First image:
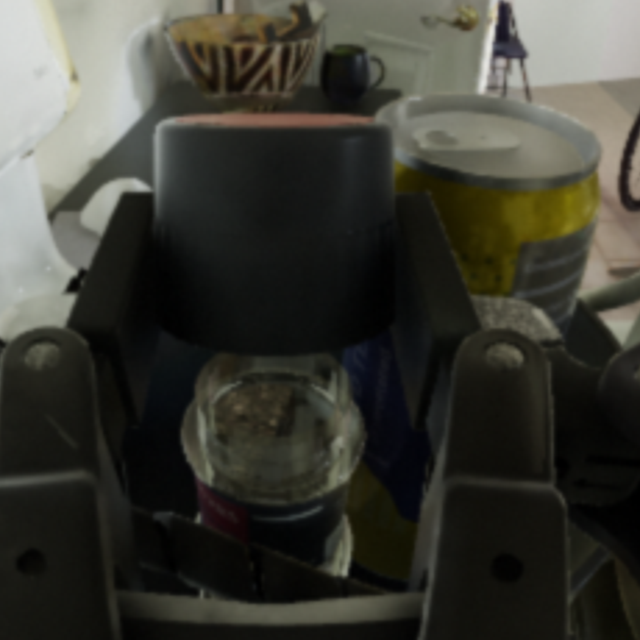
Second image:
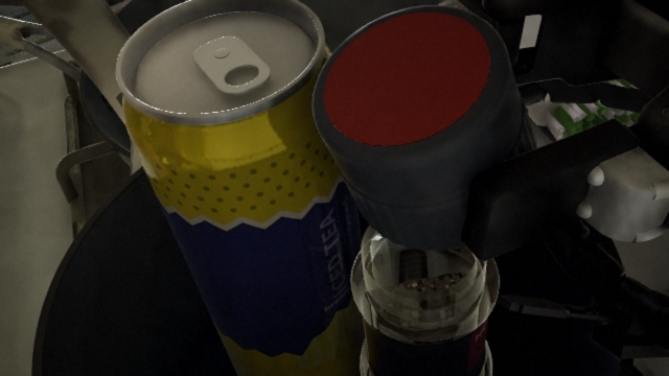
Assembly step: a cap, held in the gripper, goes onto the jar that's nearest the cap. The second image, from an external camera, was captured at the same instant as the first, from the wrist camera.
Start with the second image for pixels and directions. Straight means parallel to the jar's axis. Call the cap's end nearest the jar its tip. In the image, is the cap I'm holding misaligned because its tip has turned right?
Yes

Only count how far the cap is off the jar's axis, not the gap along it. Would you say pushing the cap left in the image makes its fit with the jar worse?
No

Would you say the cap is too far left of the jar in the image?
No

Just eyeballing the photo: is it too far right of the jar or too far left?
It's too far right.

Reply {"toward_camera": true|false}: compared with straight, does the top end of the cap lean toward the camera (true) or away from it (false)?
{"toward_camera": true}

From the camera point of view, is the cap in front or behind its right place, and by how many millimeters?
Behind, 3.2 mm

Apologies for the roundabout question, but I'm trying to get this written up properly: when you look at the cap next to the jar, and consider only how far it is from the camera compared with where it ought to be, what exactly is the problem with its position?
It's too far from the camera
